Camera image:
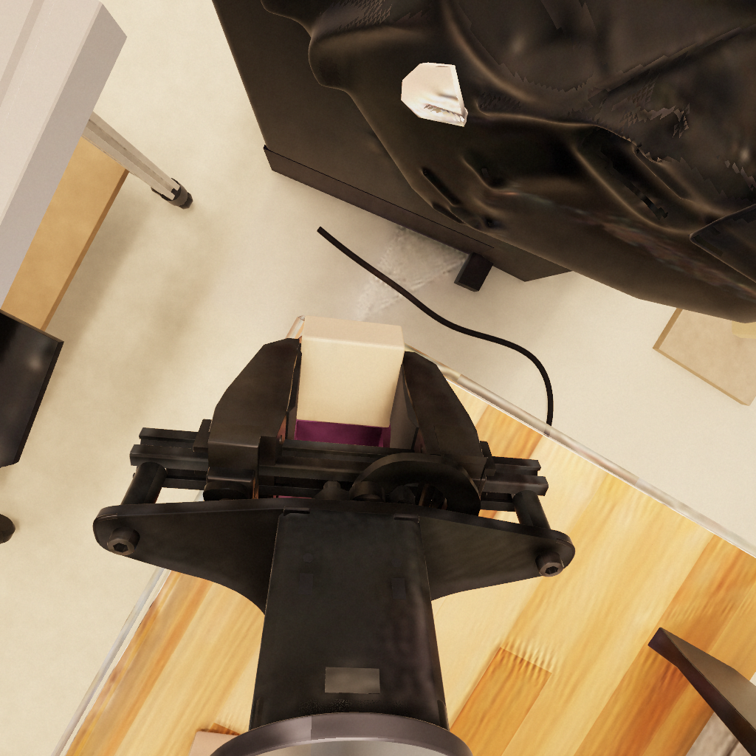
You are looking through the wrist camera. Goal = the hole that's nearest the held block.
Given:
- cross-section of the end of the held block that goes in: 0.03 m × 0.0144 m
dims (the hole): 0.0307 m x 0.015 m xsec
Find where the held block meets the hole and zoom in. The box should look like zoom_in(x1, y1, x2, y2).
zoom_in(200, 310, 410, 520)
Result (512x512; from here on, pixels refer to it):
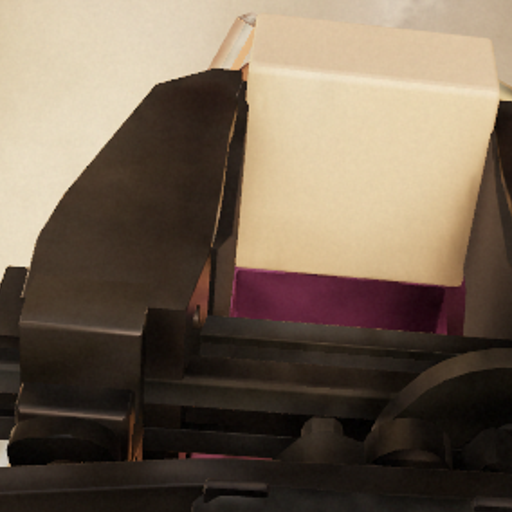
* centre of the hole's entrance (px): [340, 317]
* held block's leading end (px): [349, 247]
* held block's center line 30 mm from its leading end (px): [376, 54]
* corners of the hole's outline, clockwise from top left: [236, 269], [445, 287], [448, 367], [226, 349]
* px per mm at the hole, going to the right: 7.0
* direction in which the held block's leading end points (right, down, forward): [-0.15, 0.82, 0.55]
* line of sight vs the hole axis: 42°
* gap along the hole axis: 14 mm
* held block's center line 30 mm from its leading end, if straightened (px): [374, 71]
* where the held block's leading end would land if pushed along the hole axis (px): [339, 315]
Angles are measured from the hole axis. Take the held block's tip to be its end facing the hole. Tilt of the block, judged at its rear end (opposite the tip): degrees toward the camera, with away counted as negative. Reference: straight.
-7°
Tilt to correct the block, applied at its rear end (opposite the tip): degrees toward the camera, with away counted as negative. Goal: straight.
7°
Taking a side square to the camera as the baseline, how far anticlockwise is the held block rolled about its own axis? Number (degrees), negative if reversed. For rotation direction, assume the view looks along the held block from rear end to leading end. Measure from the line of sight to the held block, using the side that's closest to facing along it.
4
